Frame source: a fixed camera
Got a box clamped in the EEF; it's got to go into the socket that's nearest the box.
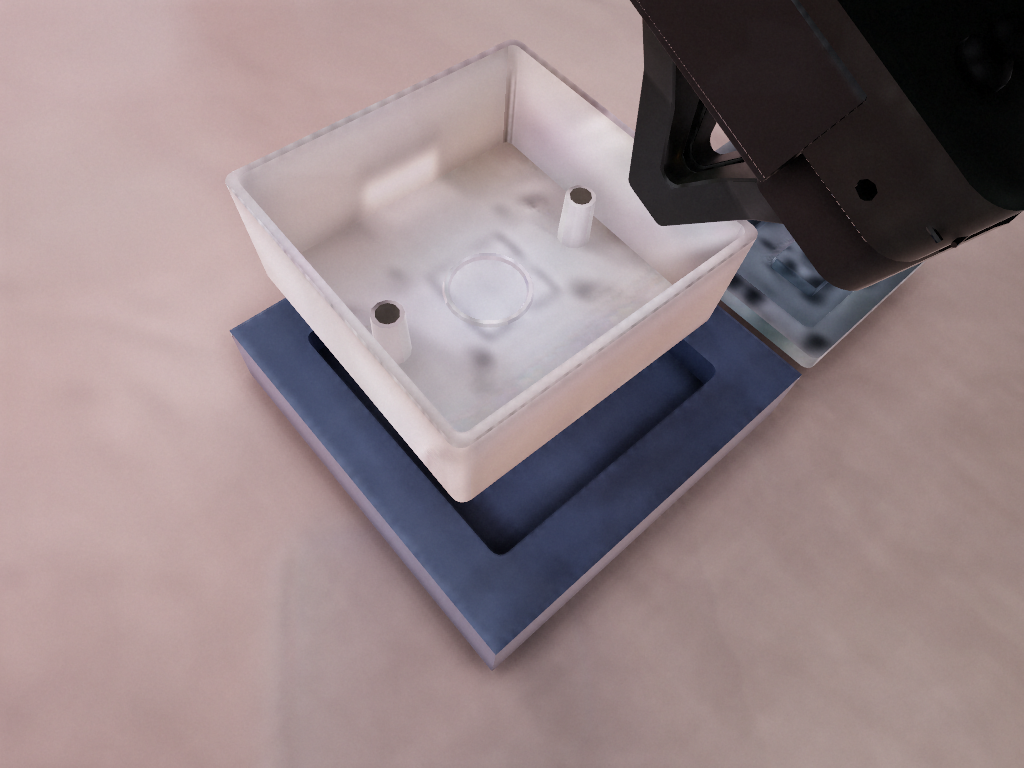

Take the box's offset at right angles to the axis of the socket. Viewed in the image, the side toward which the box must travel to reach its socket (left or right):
Right

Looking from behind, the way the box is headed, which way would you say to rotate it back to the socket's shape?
Counterclockwise.

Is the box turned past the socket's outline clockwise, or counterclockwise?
clockwise
